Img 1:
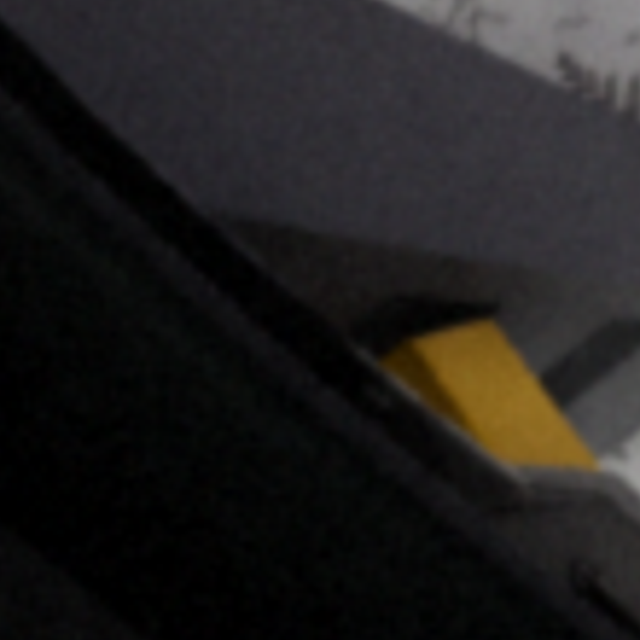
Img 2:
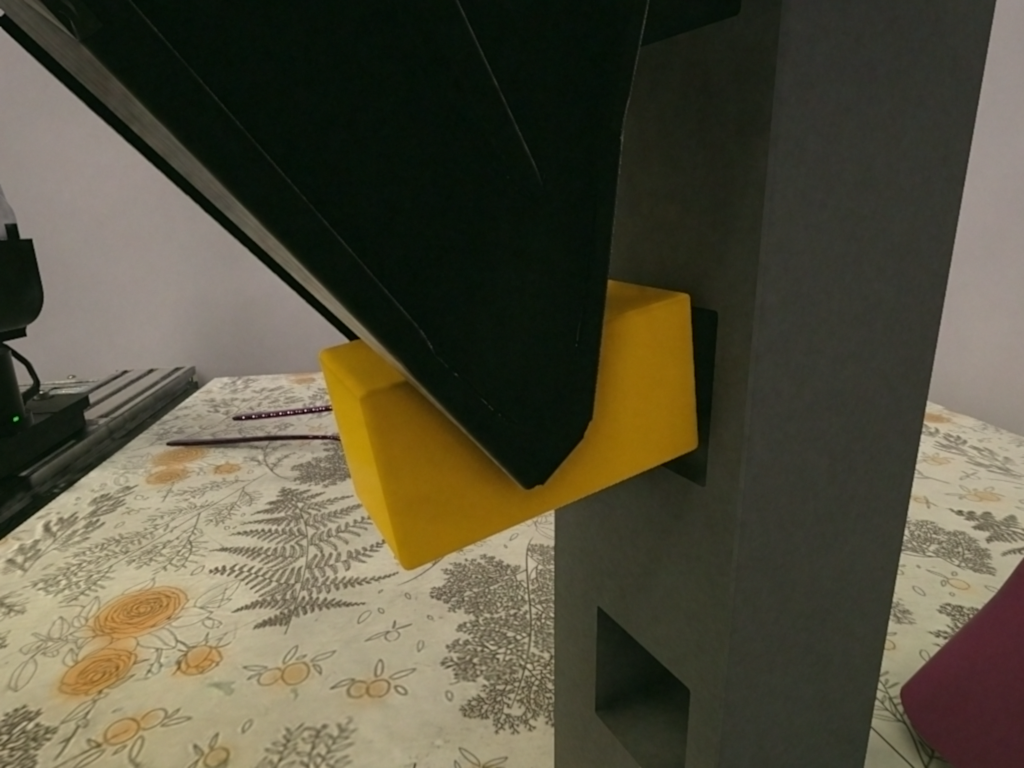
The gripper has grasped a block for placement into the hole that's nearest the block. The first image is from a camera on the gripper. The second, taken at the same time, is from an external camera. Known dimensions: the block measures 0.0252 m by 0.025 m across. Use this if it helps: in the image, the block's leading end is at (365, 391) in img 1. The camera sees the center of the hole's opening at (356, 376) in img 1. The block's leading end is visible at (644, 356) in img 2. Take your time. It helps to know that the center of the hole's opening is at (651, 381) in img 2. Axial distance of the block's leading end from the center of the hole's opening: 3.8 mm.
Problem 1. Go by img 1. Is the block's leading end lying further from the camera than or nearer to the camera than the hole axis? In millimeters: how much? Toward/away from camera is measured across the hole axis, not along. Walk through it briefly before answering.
Img 1: leading end at (365, 391), hole at (356, 376)
Img 2: leading end at (644, 356), hole at (651, 381)
Let g be the gap along the axis, d the offset away from img 1's camera, and s the offset to the right in img 1
s ≈ 0.0 mm
In img 1 it looks 1.9 mm out along the axis: 0.96 g + 0.28 d = 1.9
In img 2 it looks -4.4 mm across the axis (down is positive): 0.72 d + 0.7 s = -4.4
Solving: g = 3.8 mm, d = -6.1 mm
Final answer: nearer, 6.1 mm

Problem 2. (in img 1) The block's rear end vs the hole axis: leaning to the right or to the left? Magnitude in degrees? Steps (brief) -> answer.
Leading end at (365, 391)
10 mm back along its center line: (418, 466)
If it were straight, that would be at (413, 467)
The difference has a component of 4.9 px to the right
At about 9.41 px/mm, that's 4.9 / 9.41 = 0.5 mm
Its rear end leans asin(0.5 / 10) = 3° that way, so its leading end points to the left
Final answer: right, 3 degrees

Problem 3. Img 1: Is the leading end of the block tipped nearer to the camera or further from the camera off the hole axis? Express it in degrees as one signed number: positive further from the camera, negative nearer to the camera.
-8
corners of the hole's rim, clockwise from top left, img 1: (193, 449), (390, 293), (504, 306), (328, 443)
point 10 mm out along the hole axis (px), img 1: (402, 449)
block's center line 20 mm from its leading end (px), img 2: (542, 391)
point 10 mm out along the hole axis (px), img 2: (604, 390)
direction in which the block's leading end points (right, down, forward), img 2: [0.88, -0.29, 0.39]
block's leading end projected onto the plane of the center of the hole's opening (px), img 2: (661, 353)
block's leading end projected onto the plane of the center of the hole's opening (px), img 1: (348, 363)
